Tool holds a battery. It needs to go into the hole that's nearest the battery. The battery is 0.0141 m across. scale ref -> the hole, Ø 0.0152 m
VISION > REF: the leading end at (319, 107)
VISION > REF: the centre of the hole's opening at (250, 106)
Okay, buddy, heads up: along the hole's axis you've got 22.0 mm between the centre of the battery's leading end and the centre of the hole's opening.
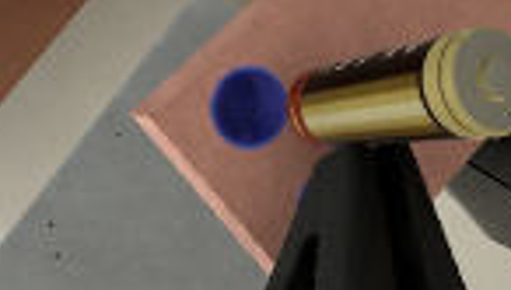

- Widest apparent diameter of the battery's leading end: 80 px
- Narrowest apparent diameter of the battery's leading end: 68 px
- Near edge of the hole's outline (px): (214, 102)
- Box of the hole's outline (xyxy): [214, 69, 284, 145]
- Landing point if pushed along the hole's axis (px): (275, 103)
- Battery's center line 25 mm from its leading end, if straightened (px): (387, 114)
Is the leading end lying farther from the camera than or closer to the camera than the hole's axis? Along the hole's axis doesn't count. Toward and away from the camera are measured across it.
Farther
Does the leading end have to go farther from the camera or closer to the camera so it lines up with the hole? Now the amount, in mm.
5.5 mm closer
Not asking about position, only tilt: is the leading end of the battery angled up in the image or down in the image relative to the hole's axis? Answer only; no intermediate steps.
Down
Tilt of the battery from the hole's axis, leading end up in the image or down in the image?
Down
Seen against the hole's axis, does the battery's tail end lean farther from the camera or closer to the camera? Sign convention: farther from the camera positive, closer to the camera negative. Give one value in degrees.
2.4
